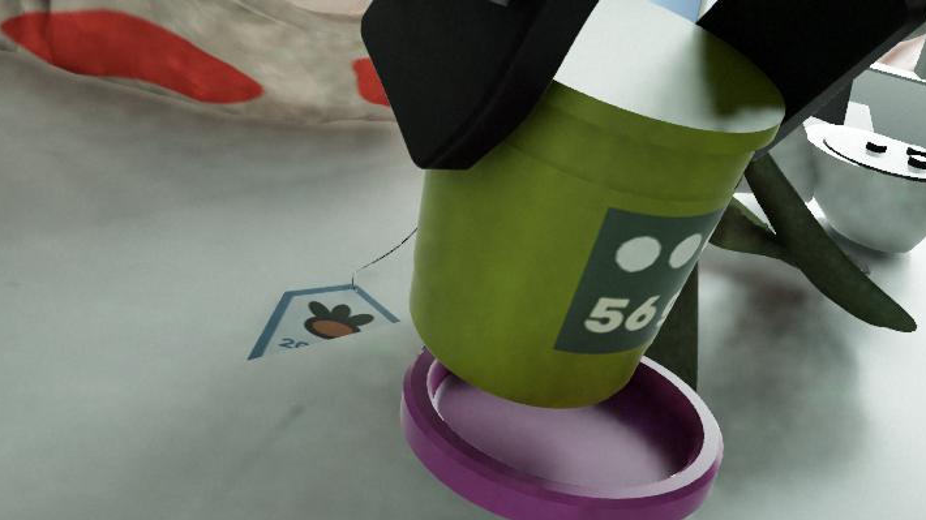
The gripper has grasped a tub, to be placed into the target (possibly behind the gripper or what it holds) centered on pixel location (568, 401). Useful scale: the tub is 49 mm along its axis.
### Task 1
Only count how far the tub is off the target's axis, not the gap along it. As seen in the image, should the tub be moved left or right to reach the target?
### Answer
Right
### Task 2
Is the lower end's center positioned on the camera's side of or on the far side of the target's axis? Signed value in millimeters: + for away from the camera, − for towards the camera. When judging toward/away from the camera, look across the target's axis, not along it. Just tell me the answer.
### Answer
8.8
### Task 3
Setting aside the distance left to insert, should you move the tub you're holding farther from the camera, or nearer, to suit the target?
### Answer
Nearer
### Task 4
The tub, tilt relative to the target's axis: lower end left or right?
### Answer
Left
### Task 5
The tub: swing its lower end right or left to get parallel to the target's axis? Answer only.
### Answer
Right
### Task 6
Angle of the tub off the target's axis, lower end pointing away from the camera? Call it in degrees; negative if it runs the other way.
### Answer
7
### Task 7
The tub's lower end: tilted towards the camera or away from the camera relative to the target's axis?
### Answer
Away
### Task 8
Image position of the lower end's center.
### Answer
[522, 333]
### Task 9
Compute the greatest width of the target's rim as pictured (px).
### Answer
276 px
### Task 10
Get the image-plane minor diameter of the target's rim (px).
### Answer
139 px
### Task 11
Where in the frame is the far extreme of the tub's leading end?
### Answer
[540, 276]
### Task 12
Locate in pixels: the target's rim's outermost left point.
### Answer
[432, 368]
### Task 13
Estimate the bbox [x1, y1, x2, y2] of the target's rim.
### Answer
[431, 332, 700, 485]
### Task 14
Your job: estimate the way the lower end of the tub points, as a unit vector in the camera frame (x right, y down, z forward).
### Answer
[-0.34, 0.76, 0.56]
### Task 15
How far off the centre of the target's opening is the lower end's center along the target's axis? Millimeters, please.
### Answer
5.0 mm
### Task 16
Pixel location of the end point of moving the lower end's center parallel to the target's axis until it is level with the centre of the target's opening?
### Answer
[516, 360]
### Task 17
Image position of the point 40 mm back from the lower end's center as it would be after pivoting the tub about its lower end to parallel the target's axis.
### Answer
[579, 85]
